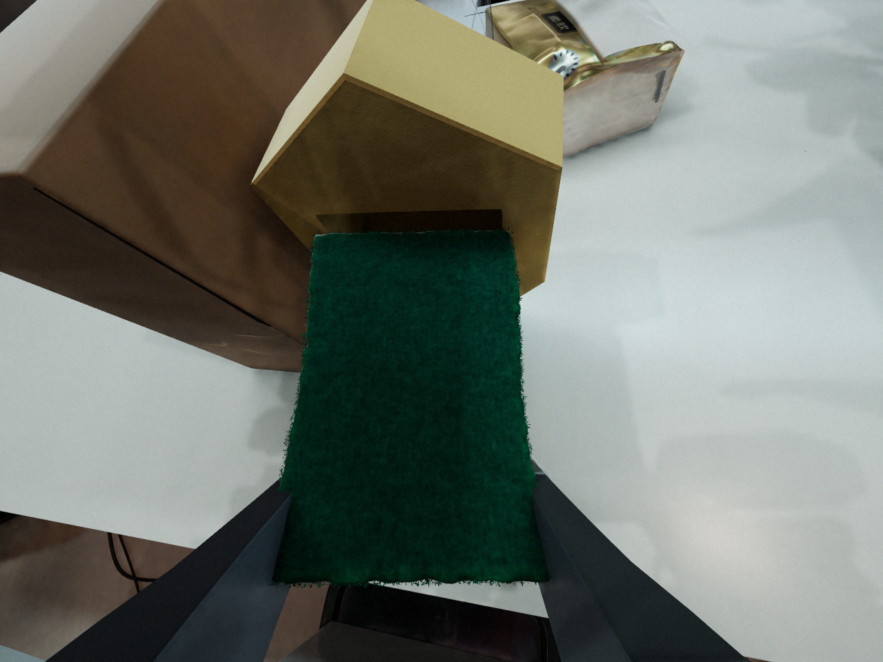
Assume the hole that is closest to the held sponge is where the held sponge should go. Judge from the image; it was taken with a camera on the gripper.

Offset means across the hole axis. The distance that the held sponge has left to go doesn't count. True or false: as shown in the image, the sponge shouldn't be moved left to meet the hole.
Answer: False
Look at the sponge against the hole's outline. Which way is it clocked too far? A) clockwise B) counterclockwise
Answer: A
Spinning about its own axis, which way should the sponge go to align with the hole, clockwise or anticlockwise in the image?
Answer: It should go anticlockwise.
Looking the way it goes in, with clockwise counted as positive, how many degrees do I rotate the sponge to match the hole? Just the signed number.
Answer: -10.6
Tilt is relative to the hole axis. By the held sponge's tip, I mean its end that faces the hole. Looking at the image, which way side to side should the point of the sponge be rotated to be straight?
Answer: Right
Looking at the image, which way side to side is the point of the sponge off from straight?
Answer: Left
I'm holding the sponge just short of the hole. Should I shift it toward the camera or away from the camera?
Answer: I should shift it away from the camera.
